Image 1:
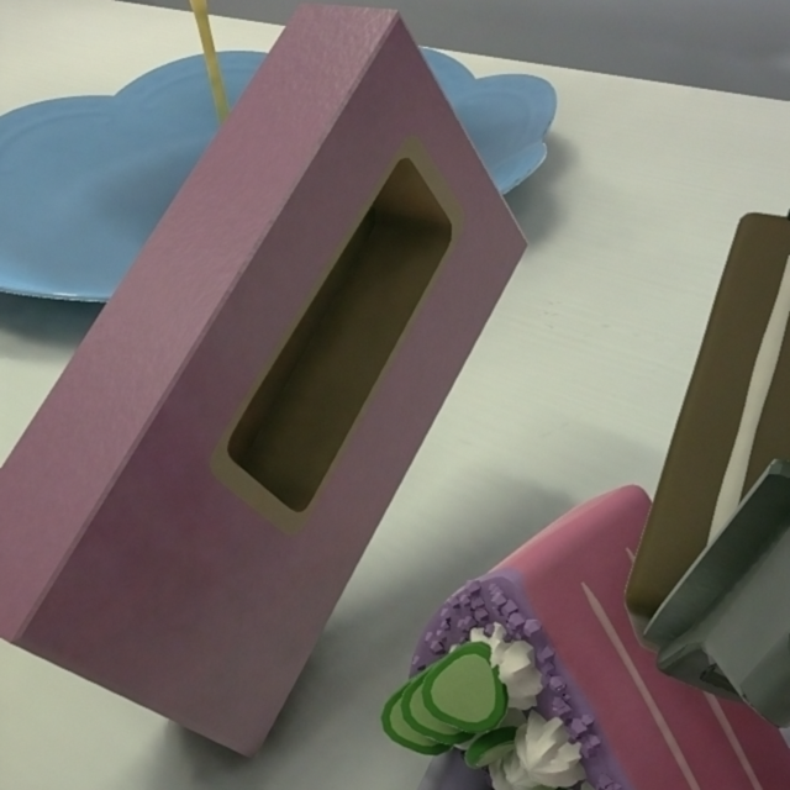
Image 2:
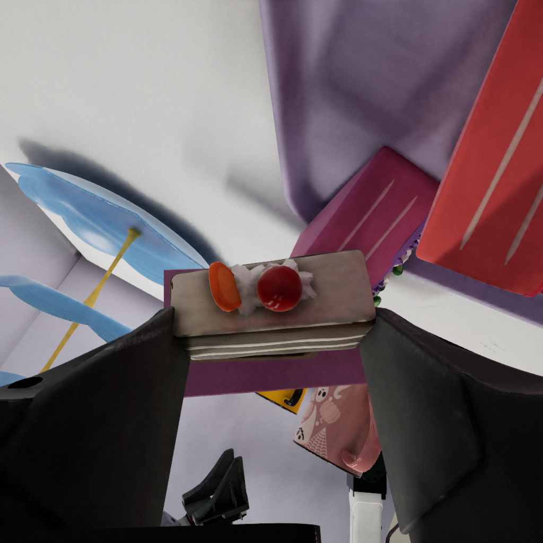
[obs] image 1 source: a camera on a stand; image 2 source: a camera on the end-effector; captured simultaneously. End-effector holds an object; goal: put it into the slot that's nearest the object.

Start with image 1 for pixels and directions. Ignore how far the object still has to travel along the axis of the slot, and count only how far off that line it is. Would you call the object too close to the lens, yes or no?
Yes

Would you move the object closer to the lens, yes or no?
No

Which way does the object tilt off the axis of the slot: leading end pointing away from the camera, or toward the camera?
toward

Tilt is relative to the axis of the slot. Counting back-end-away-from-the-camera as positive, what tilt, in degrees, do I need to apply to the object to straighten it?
-10 degrees

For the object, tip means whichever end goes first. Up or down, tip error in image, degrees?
Down 3°

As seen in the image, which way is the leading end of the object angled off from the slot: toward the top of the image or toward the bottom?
bottom

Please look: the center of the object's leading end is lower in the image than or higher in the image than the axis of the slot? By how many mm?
0 mm

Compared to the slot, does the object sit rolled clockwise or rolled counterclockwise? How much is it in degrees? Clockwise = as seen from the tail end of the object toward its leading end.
1 degree counterclockwise
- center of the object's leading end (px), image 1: (686, 424)
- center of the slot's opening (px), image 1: (350, 332)
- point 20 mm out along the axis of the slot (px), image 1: (435, 356)
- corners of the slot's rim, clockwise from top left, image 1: (401, 144), (459, 234), (301, 518), (221, 451)
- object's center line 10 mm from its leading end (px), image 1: (753, 440)
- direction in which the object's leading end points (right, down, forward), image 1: [-0.88, -0.22, 0.42]
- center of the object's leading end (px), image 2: (270, 323)
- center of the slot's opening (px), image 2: (252, 333)
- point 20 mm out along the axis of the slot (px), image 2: (255, 328)
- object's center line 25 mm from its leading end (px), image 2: (271, 303)
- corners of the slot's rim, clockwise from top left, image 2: (191, 310), (307, 305), (311, 354), (192, 362)
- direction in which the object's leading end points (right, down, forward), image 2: [-0.01, 0.40, 0.92]
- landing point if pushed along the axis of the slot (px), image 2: (255, 341)
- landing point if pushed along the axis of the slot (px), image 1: (335, 327)

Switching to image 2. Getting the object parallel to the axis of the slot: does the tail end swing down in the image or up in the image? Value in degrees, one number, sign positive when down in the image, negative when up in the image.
8

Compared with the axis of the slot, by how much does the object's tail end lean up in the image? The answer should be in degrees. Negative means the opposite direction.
8

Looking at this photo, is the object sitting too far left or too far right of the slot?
It's sitting too far right.

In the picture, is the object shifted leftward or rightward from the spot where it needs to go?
It's shifted rightward.
